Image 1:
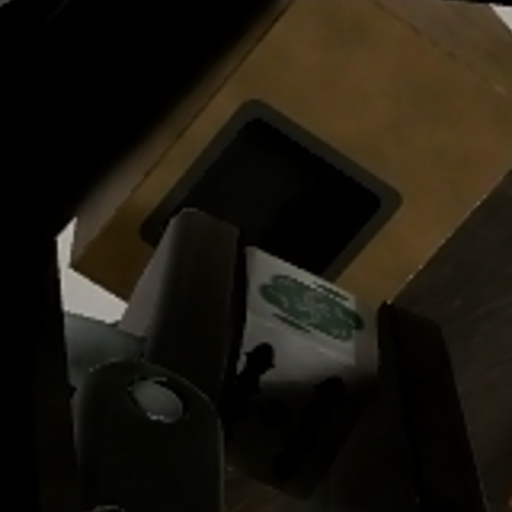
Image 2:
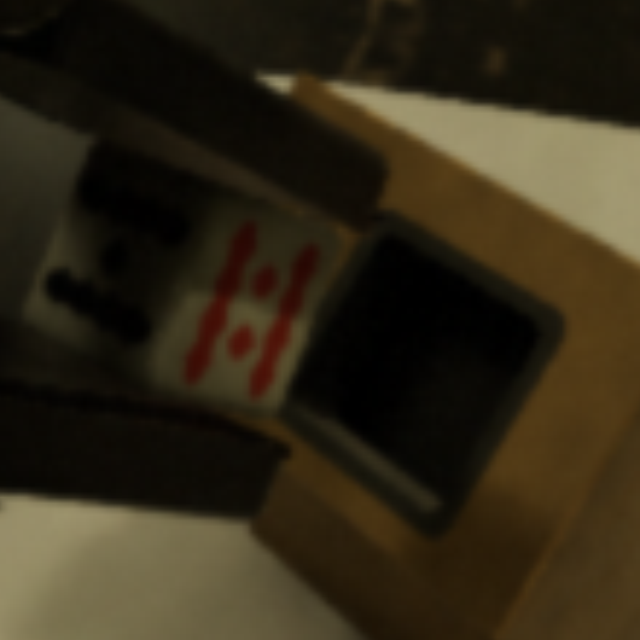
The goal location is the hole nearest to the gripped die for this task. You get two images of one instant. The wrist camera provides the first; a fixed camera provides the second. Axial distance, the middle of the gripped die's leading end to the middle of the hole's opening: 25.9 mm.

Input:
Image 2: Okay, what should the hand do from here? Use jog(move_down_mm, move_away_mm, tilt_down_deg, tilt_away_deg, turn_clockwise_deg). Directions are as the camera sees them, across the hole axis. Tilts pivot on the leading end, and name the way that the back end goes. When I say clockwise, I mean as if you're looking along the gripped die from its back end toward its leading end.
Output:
jog(-0.6, -1.5, -4, -5, 9)

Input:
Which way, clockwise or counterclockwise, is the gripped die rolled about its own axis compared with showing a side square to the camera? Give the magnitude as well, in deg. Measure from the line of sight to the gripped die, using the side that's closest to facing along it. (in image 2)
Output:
clockwise, 5 degrees
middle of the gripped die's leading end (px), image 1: (276, 332)
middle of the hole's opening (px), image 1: (270, 216)
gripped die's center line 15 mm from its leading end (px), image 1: (276, 406)
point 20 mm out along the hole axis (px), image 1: (274, 312)
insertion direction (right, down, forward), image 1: [-0.03, -0.38, 0.93]
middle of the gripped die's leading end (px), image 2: (246, 297)
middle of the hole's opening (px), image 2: (408, 364)
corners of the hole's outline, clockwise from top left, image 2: (386, 227), (546, 328), (432, 517), (282, 398)
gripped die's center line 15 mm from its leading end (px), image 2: (121, 256)
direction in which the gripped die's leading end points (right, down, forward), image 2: [0.67, 0.34, 0.66]
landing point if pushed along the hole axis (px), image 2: (392, 364)
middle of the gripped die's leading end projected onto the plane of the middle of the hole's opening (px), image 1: (271, 204)
